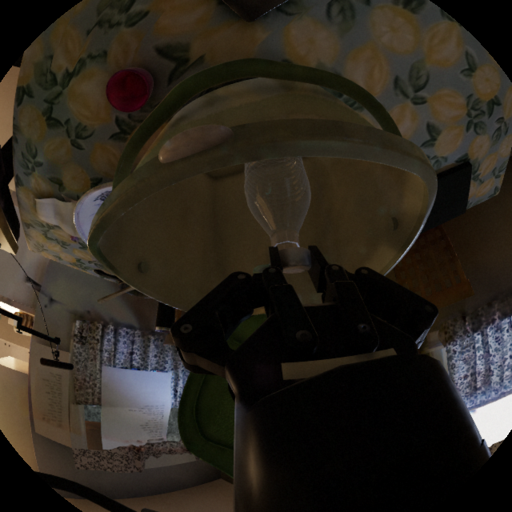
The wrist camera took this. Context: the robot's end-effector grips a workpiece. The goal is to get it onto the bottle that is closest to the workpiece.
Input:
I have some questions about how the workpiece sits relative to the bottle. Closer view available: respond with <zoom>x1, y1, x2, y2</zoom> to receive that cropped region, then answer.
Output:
<zoom>230, 200, 330, 300</zoom>
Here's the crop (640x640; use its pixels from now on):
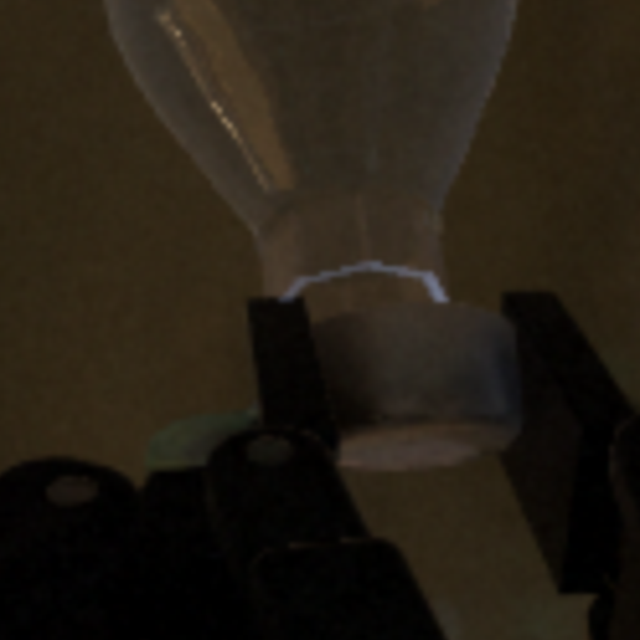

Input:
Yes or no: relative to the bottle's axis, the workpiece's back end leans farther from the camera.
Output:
Yes

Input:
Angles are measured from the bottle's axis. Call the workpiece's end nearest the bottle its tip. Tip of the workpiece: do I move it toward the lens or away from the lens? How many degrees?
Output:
Away from the lens, 10°

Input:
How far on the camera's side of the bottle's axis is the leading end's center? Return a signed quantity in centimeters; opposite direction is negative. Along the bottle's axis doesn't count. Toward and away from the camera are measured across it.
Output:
-0.16

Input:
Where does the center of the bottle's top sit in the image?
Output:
(358, 311)

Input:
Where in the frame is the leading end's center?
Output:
(404, 336)

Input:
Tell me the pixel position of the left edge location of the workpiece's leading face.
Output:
(290, 345)

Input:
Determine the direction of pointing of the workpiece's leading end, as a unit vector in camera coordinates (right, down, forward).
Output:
[-0.02, -0.95, 0.30]

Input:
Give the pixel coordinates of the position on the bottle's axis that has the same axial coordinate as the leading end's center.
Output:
(362, 336)

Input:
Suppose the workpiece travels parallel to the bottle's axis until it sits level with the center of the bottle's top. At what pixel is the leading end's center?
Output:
(400, 311)

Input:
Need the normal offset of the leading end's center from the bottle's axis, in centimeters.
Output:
0.54 cm
